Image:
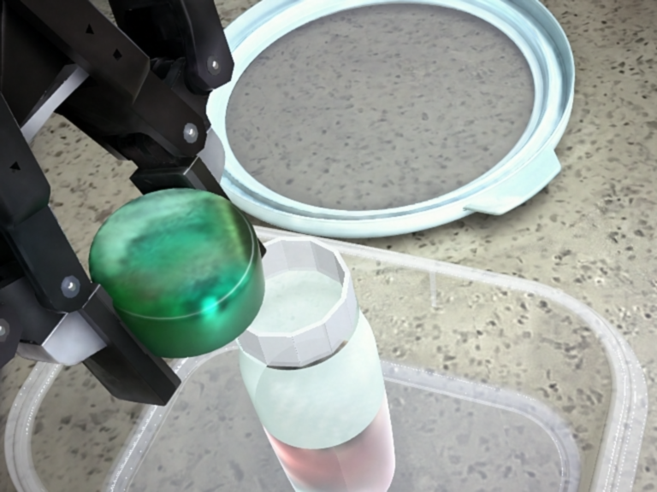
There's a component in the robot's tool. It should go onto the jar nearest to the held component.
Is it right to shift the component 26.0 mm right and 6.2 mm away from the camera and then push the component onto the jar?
Not yet. Swing the component's top 5 deg left and 6 deg away from the camera, pivoting on its leading end. Then make that move, and guide it straight on.
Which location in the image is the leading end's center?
(183, 290)
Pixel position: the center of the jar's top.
(285, 284)
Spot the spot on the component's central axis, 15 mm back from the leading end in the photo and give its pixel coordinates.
(174, 255)
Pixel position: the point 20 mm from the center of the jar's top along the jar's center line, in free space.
(271, 237)
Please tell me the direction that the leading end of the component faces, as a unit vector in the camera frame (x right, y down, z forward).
[0.03, 0.61, 0.79]
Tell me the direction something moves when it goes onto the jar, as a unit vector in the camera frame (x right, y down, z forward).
[0.15, 0.65, 0.75]
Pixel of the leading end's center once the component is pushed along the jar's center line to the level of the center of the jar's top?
(201, 333)
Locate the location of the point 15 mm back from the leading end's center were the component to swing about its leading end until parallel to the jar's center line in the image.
(167, 252)
